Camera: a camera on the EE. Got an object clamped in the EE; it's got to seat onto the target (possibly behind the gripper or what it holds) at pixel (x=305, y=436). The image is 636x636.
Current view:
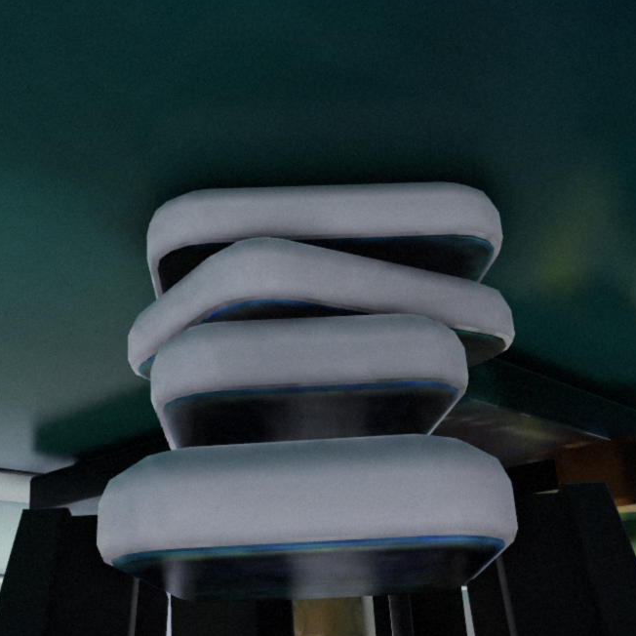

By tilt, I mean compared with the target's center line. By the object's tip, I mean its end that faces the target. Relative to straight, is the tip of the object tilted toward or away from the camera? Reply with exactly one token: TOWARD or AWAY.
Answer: AWAY
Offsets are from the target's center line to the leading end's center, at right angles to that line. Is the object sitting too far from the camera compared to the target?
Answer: No
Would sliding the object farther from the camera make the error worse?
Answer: No
